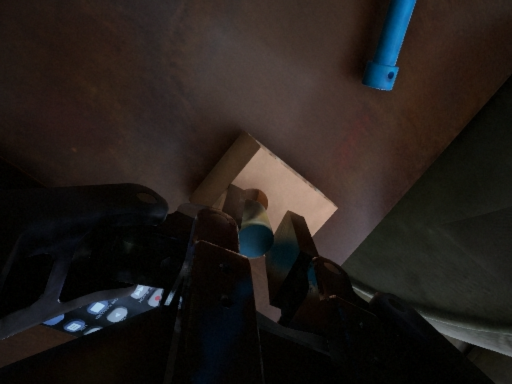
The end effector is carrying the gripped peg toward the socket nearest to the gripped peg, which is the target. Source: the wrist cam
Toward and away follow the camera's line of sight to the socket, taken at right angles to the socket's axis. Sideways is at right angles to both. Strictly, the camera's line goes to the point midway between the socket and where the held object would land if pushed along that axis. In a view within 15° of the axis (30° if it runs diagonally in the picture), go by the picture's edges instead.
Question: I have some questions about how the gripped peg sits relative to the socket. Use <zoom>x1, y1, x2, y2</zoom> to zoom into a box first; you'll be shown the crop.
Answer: <zoom>210, 150, 310, 250</zoom>
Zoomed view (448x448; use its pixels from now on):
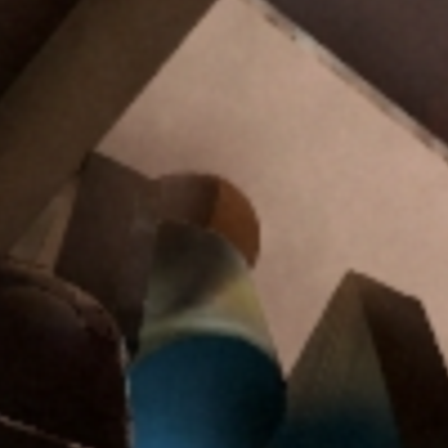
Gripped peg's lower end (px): (160, 295)
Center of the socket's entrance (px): (172, 256)
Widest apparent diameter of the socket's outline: 190 px
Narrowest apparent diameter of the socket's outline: 150 px
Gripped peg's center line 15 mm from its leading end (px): (182, 389)
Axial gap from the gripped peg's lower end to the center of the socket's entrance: 2.7 mm
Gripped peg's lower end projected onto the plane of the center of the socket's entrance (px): (151, 281)
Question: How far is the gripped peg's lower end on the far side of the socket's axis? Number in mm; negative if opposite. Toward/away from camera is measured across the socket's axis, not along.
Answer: 1.1
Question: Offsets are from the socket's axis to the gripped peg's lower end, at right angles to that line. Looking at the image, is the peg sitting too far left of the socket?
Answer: Yes
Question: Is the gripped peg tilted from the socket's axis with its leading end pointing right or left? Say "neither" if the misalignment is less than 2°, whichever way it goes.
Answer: Right
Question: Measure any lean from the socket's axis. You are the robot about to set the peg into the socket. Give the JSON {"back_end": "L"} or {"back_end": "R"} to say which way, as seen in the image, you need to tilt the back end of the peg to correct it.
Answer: {"back_end": "R"}
